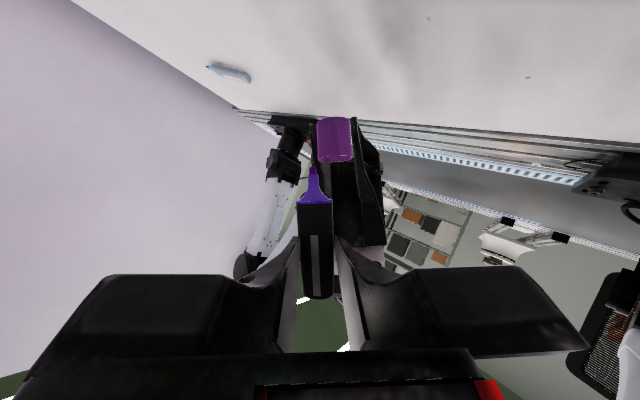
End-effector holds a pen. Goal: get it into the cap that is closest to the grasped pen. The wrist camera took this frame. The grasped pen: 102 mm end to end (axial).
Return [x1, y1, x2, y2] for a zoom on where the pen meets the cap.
[250, 120, 370, 240]
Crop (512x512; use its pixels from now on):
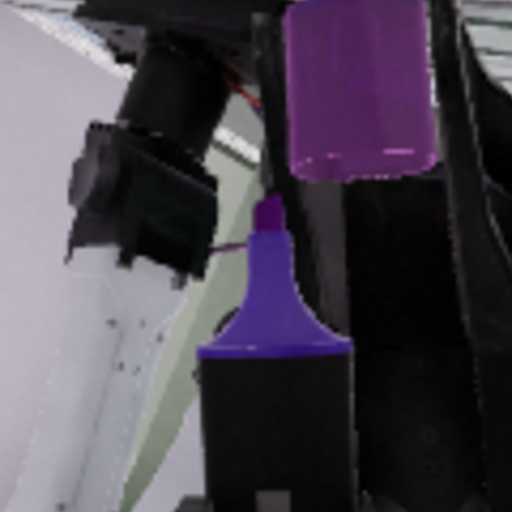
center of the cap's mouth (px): [363, 166]
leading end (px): [267, 194]
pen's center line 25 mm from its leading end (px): [274, 337]
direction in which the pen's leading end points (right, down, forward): [-0.04, -1.00, -0.08]
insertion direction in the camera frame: [-0.05, -0.99, 0.09]
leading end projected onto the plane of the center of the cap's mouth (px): [266, 159]
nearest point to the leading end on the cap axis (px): [365, 199]
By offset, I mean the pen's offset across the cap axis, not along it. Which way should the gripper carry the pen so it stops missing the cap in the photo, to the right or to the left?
It should carry it to the right.
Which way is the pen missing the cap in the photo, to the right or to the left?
It's missing it to the left.
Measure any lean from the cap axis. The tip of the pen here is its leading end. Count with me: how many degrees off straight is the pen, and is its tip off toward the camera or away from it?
10 degrees, toward the camera.
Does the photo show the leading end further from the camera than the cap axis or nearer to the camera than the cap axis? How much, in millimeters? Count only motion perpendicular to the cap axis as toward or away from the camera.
Hard to tell from this view: probably between 17 mm nearer and 6 mm nearer. A closer look or another angle would help.
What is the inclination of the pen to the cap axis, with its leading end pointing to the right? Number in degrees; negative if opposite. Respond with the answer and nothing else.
1
